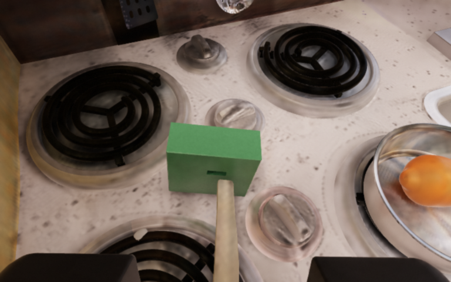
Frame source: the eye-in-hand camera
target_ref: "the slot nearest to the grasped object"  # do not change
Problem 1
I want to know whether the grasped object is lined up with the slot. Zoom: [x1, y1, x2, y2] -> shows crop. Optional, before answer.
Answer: [180, 150, 280, 250]
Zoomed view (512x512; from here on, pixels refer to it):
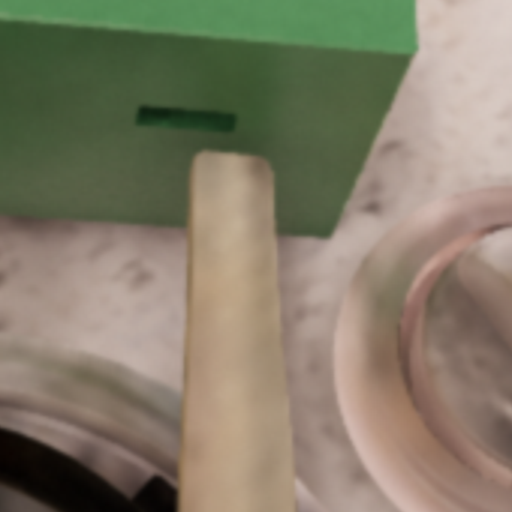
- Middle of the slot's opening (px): (186, 119)
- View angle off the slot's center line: 61°
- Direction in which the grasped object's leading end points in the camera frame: [0.01, -0.73, 0.68]
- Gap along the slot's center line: 2.2 mm
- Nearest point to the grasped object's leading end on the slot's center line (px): (185, 134)

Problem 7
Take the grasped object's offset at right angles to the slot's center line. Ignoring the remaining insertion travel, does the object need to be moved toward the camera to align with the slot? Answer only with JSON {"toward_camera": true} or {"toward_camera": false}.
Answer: {"toward_camera": true}

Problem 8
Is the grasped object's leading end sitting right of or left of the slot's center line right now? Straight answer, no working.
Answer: Right

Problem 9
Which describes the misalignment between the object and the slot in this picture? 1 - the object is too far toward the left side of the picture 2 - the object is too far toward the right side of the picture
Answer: 2

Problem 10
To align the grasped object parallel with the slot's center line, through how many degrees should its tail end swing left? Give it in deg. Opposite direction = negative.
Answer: 0

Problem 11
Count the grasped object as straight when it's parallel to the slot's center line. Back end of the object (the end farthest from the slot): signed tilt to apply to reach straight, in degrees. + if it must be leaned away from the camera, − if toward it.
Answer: 8°
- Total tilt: 8°
